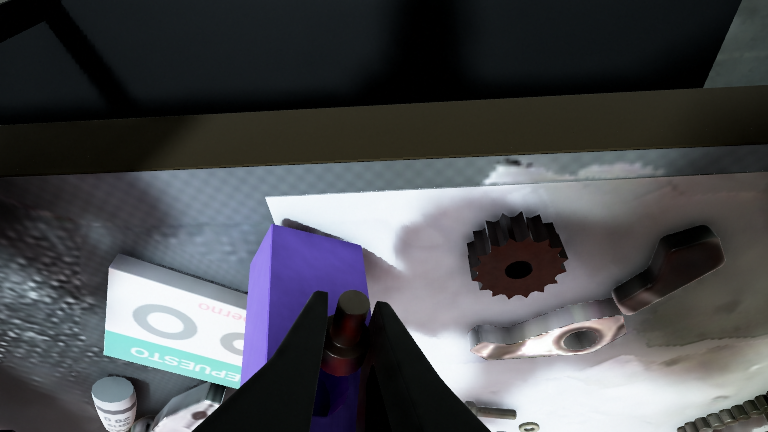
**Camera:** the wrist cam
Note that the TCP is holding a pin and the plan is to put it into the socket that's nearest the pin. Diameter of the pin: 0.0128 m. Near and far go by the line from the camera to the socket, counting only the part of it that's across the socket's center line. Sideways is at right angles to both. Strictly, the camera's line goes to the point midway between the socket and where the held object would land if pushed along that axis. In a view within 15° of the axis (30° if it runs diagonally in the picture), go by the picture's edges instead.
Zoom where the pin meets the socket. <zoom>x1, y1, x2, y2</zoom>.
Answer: <zoom>230, 252, 410, 432</zoom>
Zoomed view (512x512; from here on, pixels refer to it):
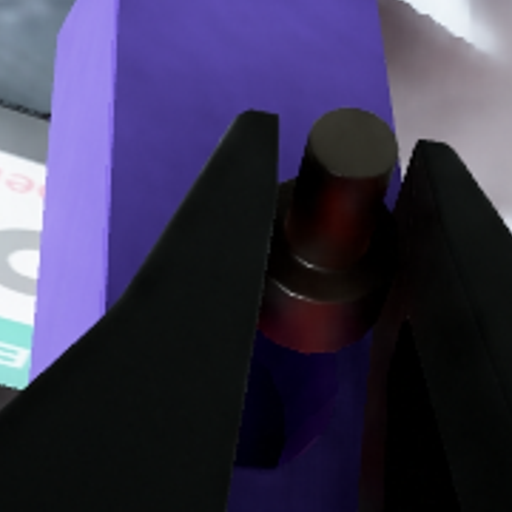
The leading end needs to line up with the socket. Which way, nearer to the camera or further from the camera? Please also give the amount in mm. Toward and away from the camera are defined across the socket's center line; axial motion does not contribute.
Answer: 2 mm nearer
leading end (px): (311, 287)
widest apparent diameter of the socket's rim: 198 px
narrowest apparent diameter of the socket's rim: 172 px
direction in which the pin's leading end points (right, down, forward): [-0.23, 0.77, 0.60]
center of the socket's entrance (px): (250, 367)
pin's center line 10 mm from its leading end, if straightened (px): (363, 231)
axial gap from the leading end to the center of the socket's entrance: 13 mm
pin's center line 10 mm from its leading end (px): (332, 217)
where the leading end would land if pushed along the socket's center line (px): (252, 349)
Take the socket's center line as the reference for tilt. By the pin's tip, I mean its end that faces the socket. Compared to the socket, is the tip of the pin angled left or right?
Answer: Right.
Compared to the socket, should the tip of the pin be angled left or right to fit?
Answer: Left.
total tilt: 16°
